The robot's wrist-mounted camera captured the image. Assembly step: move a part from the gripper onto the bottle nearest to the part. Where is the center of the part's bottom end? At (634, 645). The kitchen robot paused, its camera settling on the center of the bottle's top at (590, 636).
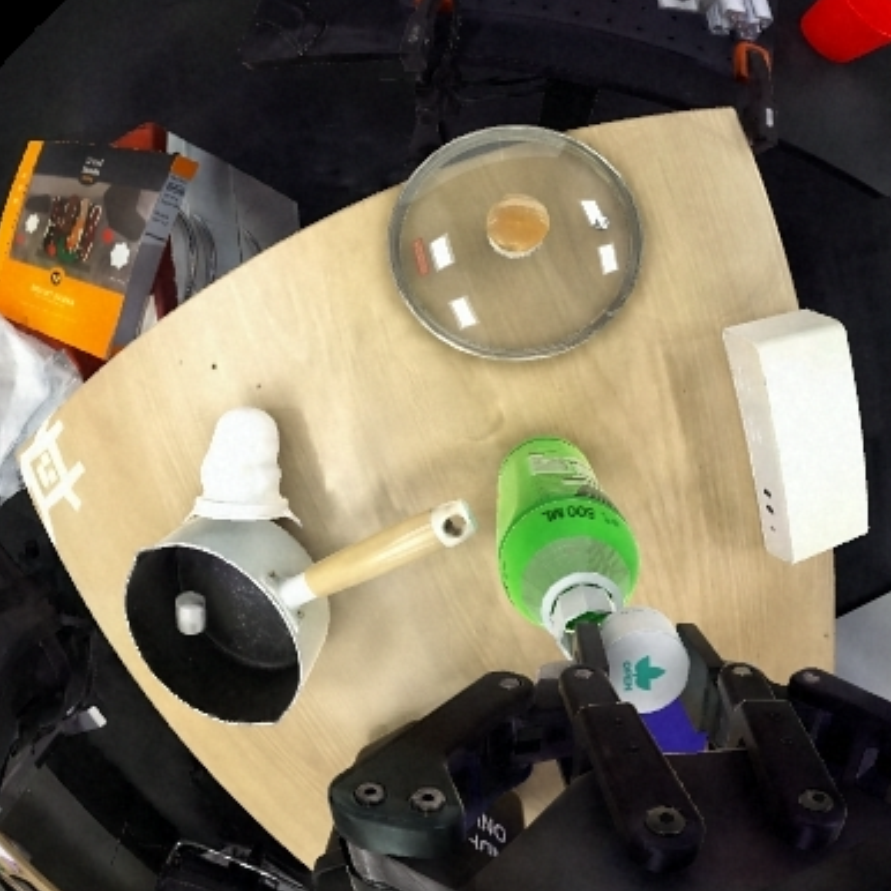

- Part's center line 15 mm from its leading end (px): (641, 665)
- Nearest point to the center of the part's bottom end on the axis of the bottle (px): (594, 651)
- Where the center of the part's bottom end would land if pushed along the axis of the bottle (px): (628, 631)

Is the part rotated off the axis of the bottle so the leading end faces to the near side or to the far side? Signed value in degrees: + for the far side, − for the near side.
+11

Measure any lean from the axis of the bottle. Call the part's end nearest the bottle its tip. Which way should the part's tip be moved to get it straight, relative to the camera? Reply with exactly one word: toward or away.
toward

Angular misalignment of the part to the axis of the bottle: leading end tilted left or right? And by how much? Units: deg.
2° right
